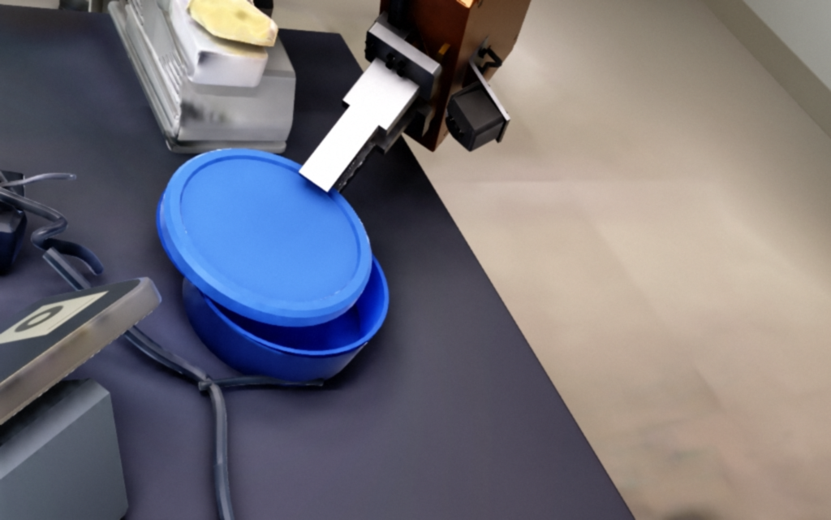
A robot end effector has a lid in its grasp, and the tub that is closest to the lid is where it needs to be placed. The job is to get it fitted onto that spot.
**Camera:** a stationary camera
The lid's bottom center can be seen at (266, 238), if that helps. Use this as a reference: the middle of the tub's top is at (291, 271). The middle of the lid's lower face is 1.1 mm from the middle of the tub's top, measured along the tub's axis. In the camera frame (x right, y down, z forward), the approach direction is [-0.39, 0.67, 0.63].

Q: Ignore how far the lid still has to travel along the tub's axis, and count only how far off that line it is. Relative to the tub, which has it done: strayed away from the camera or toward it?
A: away
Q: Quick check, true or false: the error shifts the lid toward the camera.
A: False
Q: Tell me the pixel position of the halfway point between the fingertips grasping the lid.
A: (314, 189)
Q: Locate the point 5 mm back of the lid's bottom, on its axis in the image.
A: (270, 230)
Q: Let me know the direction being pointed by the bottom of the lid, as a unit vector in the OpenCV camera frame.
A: [-0.40, 0.67, 0.63]
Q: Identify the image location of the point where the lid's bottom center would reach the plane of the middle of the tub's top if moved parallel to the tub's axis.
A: (265, 239)
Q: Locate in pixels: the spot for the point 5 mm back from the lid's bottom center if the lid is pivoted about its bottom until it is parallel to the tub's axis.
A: (270, 230)
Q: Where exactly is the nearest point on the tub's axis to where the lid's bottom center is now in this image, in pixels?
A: (292, 269)
